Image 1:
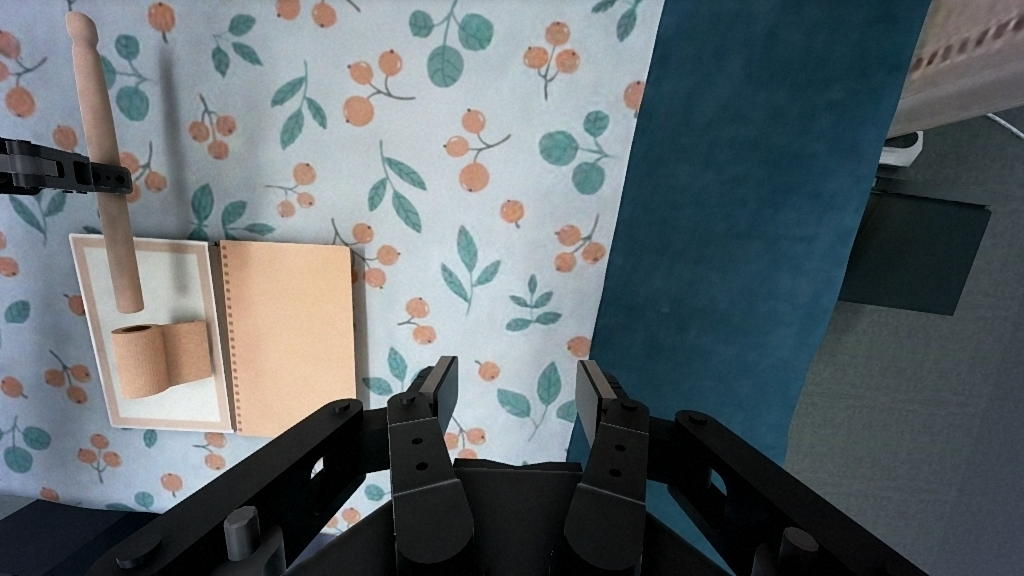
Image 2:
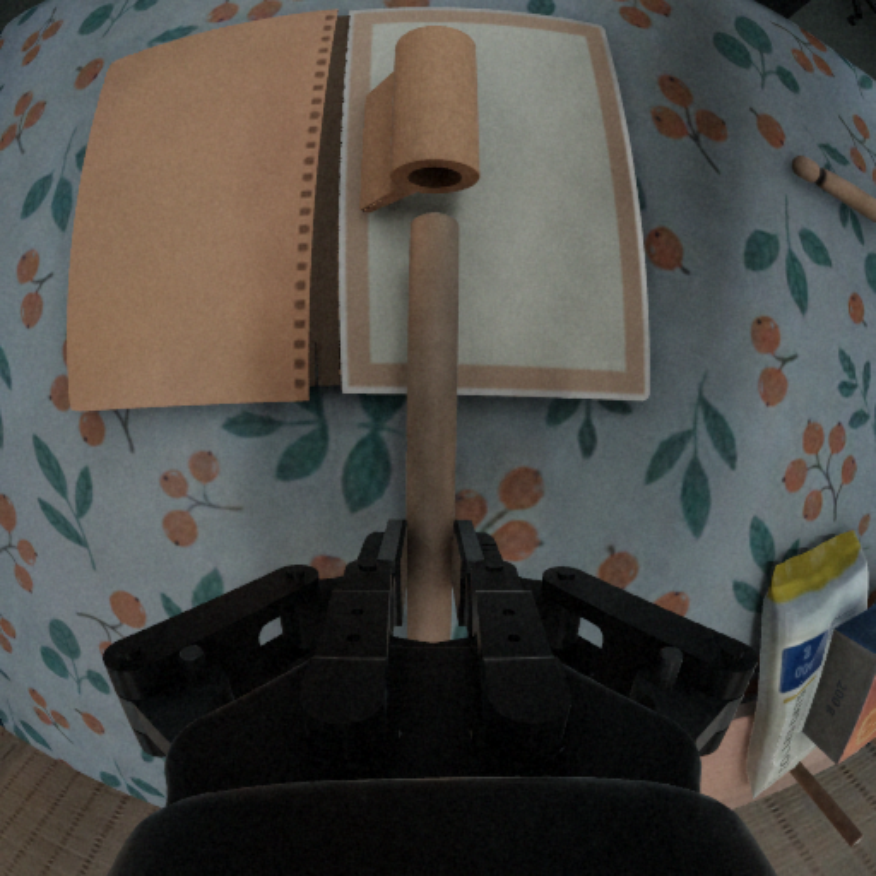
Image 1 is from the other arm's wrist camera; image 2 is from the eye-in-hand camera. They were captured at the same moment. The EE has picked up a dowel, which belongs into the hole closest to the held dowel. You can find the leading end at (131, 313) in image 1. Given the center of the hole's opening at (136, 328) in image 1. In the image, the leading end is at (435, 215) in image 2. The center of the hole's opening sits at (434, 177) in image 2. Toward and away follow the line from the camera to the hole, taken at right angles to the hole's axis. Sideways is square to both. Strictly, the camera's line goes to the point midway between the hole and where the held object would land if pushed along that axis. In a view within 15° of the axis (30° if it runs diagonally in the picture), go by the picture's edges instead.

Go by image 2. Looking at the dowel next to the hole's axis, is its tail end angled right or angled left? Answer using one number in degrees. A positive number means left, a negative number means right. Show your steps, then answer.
Leading end at (435, 215)
50 mm back along its center line: (432, 360)
If it were straight, that would be at (434, 360)
The difference has a component of 2.1 px left
At about 3.04 px/mm, that's 2.1 / 3.04 = 0.7 mm
Its tail end leans asin(0.7 / 50) = 1° that way, so its leading end points right
Answer: 1

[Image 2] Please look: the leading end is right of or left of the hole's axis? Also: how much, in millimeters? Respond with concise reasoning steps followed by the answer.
Leading end at (435, 215), hole at (434, 177)
Gap along the axis ≈ 15.4 mm
Pushed straight in, it lands at (435, 175)
Its miss has a component of 0.5 px right
Scale that way ≈ 2.9 px/mm
Offset = 0.5 / 2.9 = 0.2 mm
Answer: 0.2 mm right

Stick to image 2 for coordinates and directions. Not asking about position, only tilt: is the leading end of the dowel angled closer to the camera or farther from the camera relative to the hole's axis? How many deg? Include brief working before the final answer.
If it were straight, the dowel would be seen about 71° from end-on
It's seen about 69° from end-on
Its tail end leans 71 - 69 = 2° closer to the camera, so its leading end points farther from the camera
Answer: 2 deg farther

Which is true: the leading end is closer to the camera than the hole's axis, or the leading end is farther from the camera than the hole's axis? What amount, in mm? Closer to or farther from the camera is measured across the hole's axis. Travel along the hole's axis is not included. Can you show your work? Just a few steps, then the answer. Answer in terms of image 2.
Image 2: leading end at (435, 215), hole at (434, 177)
Image 1: leading end at (131, 313), hole at (136, 328)
Let g be the gap along the axis, d the offset away from image 2's camera, and s the offset to the right in image 2
s ≈ 0.2 mm
In image 2 it looks 13.2 mm out along the axis: 0.91 g + 0.4 d = 13.2
In image 1 it looks -1.6 mm across the axis (right is positive): 0.75 d - 0.66 s = -1.6
Solving: g = 15.4 mm, d = -2.0 mm
Answer: 2.0 mm closer
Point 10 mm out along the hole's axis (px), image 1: (135, 318)
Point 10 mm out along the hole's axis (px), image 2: (434, 203)
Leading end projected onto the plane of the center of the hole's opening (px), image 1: (134, 329)

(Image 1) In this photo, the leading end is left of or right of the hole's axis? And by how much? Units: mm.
1.7 mm left
